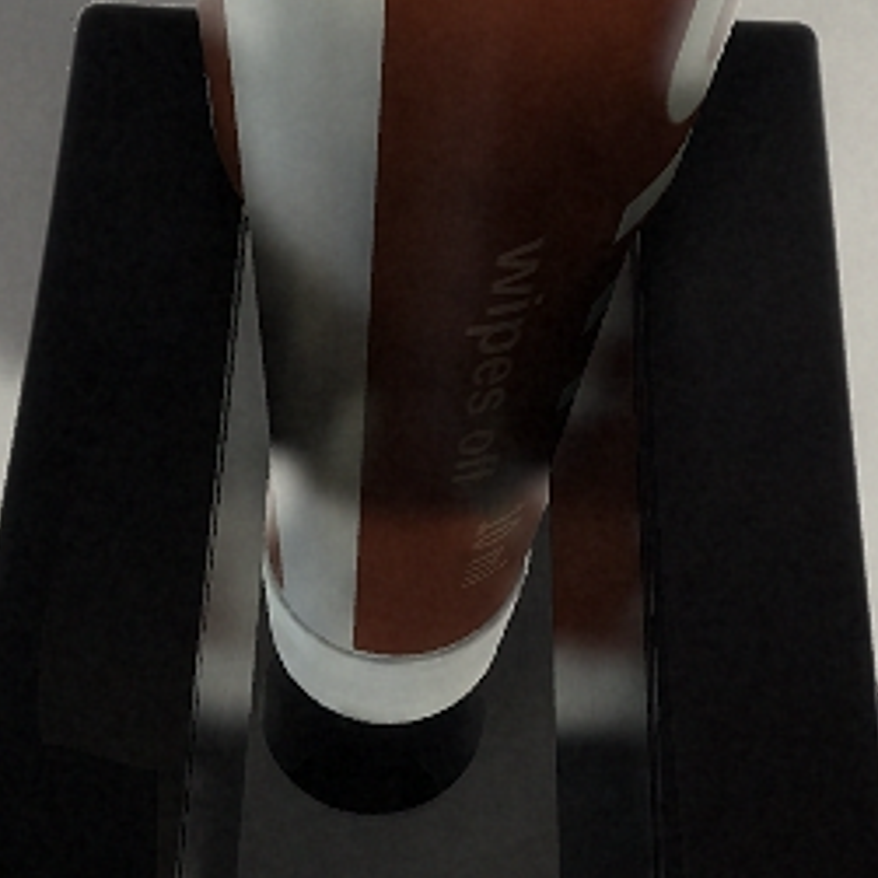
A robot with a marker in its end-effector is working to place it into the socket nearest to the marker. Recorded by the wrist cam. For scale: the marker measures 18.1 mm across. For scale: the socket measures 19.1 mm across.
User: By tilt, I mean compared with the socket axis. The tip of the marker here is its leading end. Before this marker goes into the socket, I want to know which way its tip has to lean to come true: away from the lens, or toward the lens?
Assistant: Toward the lens
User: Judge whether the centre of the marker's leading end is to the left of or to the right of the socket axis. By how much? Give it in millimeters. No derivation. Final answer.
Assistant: 0.3 mm right
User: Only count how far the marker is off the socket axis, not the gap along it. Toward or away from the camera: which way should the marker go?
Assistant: Toward the camera
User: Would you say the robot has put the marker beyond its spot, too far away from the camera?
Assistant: Yes
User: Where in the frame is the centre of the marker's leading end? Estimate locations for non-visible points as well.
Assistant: (386, 612)
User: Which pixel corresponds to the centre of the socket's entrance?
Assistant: (372, 705)
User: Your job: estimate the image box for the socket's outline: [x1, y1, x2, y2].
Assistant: [260, 602, 485, 814]
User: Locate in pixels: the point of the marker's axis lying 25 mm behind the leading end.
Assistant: (400, 489)
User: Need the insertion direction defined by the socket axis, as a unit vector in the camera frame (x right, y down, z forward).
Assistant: [0.00, 0.34, 0.94]
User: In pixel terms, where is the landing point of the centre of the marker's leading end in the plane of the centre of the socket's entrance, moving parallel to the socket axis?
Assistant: (380, 666)
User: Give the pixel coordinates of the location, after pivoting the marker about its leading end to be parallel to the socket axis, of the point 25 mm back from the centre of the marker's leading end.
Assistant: (404, 449)
